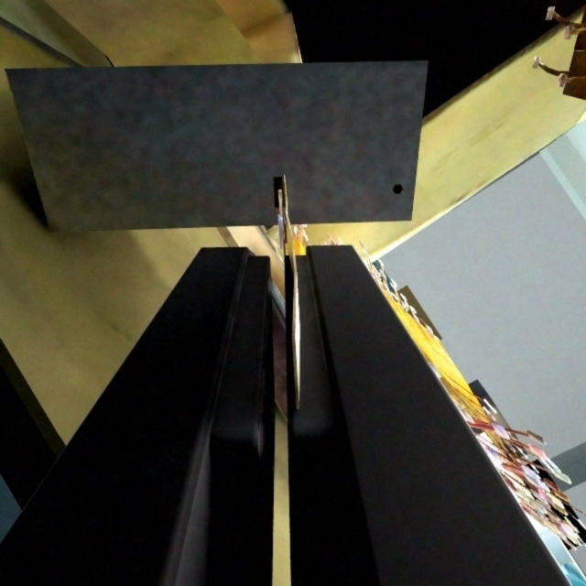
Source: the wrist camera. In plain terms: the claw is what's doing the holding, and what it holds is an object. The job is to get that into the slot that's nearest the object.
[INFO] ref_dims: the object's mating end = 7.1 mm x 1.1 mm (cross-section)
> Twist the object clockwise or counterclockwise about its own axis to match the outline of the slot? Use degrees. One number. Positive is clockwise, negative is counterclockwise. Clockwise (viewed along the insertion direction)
2
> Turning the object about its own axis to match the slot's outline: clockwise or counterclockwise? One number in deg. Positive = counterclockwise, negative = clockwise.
-2
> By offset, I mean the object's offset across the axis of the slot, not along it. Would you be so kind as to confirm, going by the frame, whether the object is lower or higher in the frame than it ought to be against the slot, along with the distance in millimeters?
Lower, 2.0 mm
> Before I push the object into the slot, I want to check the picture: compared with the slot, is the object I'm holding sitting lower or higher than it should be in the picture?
lower
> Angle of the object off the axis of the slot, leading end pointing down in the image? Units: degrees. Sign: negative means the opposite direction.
4
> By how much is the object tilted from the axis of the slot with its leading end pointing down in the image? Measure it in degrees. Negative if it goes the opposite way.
4
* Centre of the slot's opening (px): x=279, y=192
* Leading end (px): x=280, y=200
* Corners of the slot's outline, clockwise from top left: x=273, y=178, x=283, y=177, x=284, y=206, x=274, y=207
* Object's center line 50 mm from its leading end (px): x=284, y=242
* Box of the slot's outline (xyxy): [273, 177, 284, 207]
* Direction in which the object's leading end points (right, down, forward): [-0.04, -0.37, 0.93]
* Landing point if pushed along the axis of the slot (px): x=280, y=198
